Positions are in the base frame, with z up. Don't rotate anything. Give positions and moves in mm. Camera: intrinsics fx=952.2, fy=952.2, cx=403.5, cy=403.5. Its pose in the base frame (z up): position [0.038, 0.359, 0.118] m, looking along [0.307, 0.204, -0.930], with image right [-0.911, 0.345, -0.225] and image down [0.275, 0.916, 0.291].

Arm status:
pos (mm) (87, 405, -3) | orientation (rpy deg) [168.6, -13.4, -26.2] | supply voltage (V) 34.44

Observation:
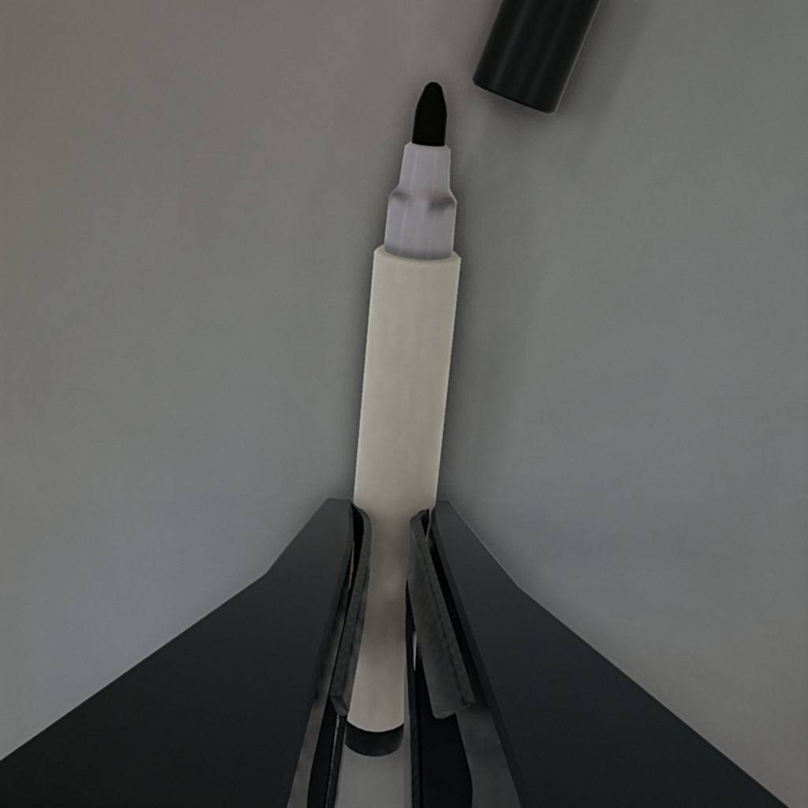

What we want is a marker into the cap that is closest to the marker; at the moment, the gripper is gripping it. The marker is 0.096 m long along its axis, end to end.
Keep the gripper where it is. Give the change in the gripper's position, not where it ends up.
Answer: (0, 0, 0)
